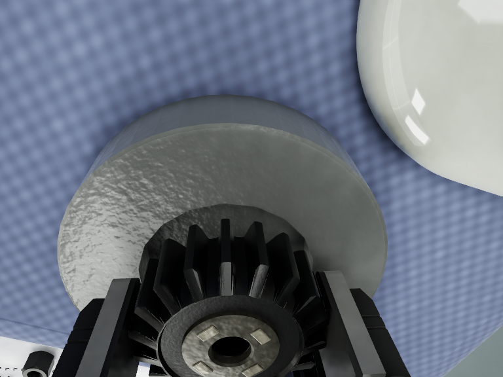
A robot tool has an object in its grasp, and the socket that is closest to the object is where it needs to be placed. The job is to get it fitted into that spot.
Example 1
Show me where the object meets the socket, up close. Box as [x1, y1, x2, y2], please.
[60, 77, 360, 377]
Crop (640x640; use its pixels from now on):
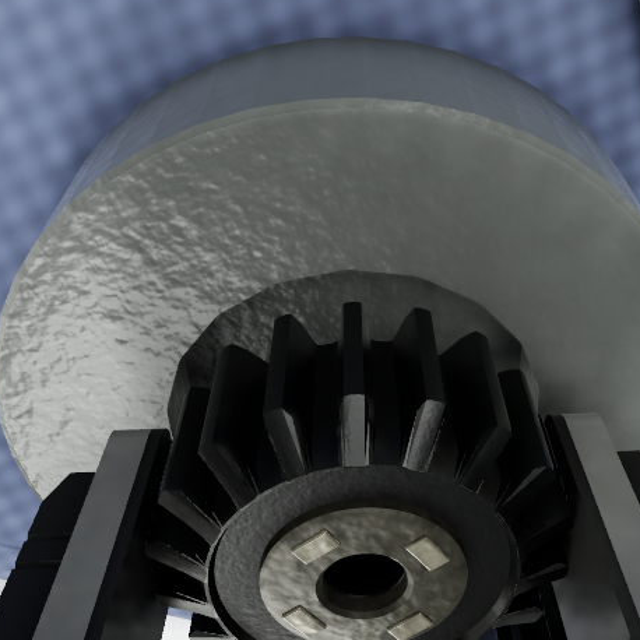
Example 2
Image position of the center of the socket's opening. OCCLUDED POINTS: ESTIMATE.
x=356, y=423
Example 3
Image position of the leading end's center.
x=360, y=452
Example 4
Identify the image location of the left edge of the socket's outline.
x=168, y=429
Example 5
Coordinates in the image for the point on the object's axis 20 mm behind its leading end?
x=364, y=569
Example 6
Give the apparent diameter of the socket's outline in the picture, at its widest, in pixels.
369 px
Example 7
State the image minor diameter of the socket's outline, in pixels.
274 px
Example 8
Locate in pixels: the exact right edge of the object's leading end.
x=542, y=445
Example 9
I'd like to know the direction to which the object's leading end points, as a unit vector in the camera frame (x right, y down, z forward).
[-0.07, -0.49, 0.87]
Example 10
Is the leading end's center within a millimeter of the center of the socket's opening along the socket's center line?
no
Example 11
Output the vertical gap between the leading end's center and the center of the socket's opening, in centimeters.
0.53 cm
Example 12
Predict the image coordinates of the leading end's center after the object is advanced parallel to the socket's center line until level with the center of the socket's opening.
x=360, y=425
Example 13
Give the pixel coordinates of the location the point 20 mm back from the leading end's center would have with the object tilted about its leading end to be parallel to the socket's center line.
x=363, y=573
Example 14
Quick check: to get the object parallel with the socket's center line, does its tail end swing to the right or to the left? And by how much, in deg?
0 deg
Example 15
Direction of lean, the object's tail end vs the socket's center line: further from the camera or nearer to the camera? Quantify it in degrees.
nearer, 2 deg
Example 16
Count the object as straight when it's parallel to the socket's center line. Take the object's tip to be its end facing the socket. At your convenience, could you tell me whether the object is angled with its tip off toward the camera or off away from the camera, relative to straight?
Away
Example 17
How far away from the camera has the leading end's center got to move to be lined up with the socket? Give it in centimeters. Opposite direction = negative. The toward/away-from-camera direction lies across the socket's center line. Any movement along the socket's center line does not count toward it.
-0.04
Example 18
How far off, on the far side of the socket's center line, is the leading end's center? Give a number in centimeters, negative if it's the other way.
+0.04
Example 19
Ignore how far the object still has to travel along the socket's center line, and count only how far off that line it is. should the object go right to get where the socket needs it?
no
